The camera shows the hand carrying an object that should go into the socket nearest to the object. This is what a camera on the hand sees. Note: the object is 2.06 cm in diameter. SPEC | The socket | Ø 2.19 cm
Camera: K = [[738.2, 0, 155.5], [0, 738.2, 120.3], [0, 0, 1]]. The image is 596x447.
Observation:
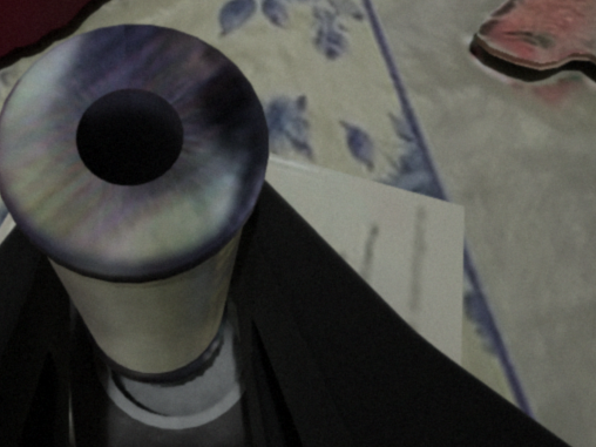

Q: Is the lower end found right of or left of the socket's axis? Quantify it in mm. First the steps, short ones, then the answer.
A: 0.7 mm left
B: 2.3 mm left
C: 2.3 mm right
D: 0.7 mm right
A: Lower end at (155, 310), socket at (174, 340)
Gap along the axis ≈ 7.8 mm
Pushed straight in, it lands at (157, 326)
Its miss has a component of 14.7 px left
Scale that way ≈ 6.51 px/mm
Offset = 14.7 / 6.51 = 2.3 mm
=> B

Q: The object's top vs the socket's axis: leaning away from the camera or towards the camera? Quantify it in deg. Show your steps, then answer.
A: If it were straight, the object would be seen about 18° from end-on
It's seen about 12° from end-on
Its top leans 18 - 12 = 6° towards the camera, so its lower end points away from the camera
=> towards, 6°

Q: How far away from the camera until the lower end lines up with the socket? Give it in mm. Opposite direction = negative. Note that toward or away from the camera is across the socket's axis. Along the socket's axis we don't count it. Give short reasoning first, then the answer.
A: Lower end at (155, 310), socket at (174, 340)
Gap along the axis ≈ 7.8 mm
Pushed straight in, it lands at (157, 326)
Its miss has a component of 16.8 px away from the camera
Scale that way ≈ 6.5 px/mm
Offset = 16.8 / 6.5 = 2.6 mm
=> -2.6

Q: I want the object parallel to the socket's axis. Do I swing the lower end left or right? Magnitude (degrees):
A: 0°
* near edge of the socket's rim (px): (185, 416)
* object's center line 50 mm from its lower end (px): (136, 182)
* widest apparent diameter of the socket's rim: 145 px
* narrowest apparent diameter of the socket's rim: 143 px
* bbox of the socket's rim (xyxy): [103, 272, 246, 416]
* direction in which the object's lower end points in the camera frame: [0.03, 0.45, 0.89]
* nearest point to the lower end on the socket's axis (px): (173, 325)
